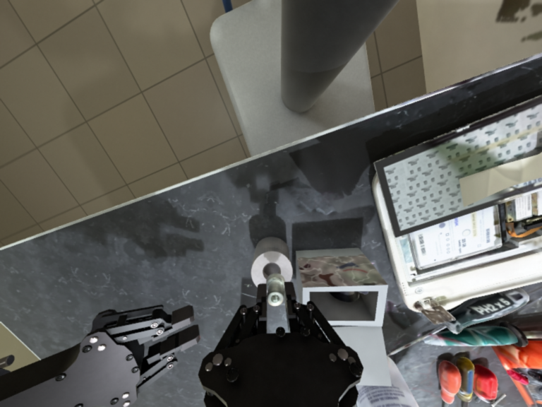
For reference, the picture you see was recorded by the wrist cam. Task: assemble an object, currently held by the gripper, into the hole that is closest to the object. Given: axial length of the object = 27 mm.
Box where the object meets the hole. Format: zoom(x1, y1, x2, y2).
zoom(230, 230, 330, 330)
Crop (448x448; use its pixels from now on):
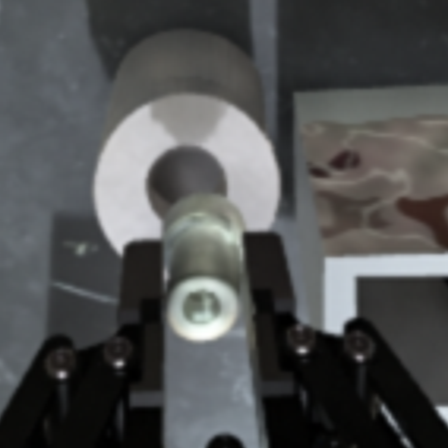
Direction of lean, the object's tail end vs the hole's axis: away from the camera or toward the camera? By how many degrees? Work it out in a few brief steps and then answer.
If it were straight, the object would be seen about 23° from end-on
It's seen about 36° from end-on
Its tail end leans 36 - 23 = 13° away from the camera, so its leading end points toward the camera
So: Away, 13°
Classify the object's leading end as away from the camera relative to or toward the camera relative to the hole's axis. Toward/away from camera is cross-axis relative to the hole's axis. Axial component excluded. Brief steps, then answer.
Leading end at x=203, y=230, hole at x=187, y=187
Gap along the axis ≈ 20.5 mm
Pushed straight in, it lands at x=198, y=197
Its miss has a component of 11.5 px away from the camera
Scale that way ≈ 3.85 px/mm
Offset = 11.5 / 3.85 = 3.0 mm
So: Away
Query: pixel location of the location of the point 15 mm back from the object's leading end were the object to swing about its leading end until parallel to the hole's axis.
x=208, y=260
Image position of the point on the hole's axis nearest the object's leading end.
x=191, y=219
